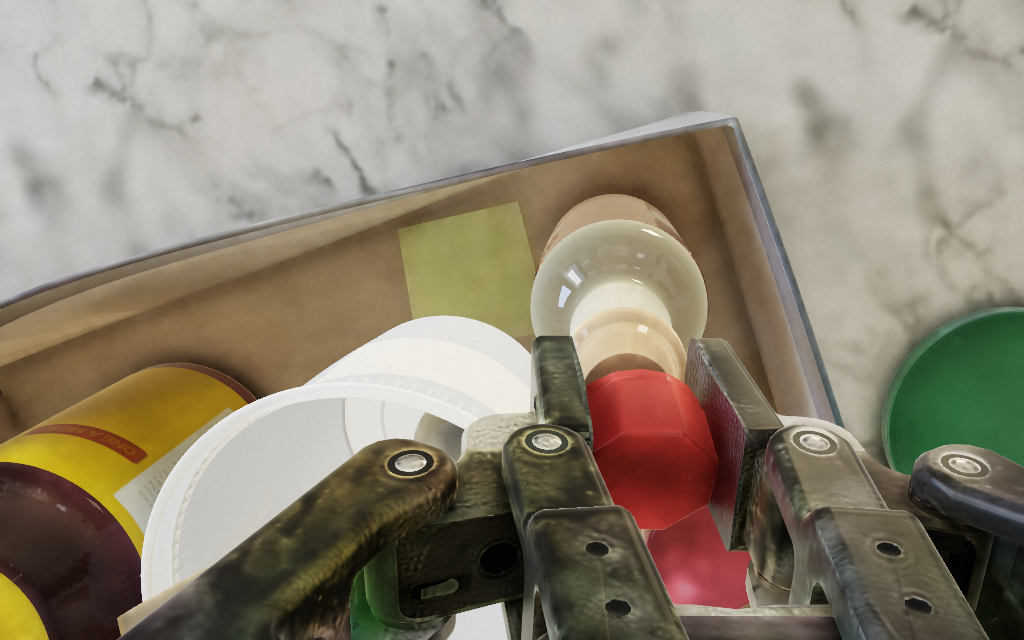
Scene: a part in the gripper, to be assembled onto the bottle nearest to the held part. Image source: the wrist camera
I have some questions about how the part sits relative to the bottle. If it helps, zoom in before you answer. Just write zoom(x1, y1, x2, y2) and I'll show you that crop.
zoom(510, 280, 730, 500)
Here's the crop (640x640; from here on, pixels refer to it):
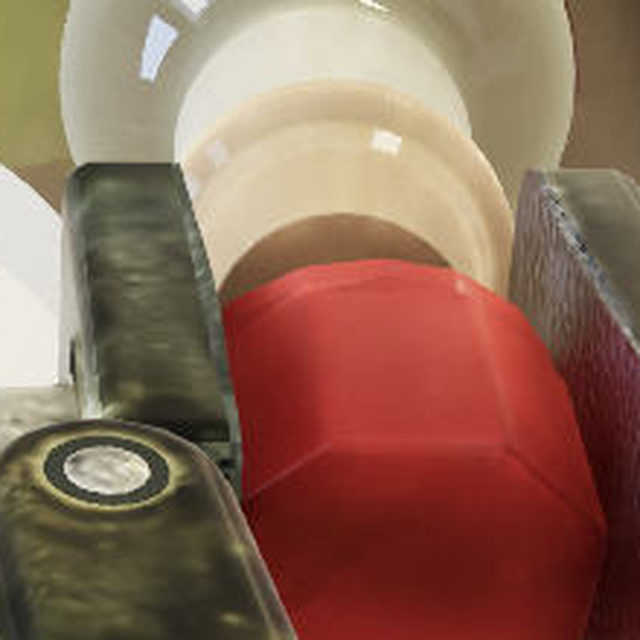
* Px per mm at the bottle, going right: 15.5
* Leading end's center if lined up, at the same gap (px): (348, 405)
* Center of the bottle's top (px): (341, 343)

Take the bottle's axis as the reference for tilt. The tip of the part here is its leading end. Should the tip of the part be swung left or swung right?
It should be swung right.
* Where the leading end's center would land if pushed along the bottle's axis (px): (350, 346)
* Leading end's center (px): (357, 408)

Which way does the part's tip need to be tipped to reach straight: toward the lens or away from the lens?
Away from the lens, by 26.1°.

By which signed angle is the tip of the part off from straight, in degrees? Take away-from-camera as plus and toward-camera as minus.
-26.1°
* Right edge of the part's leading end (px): (557, 380)

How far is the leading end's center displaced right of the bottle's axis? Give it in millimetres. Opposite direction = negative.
+0.5
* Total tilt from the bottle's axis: 26.2 degrees
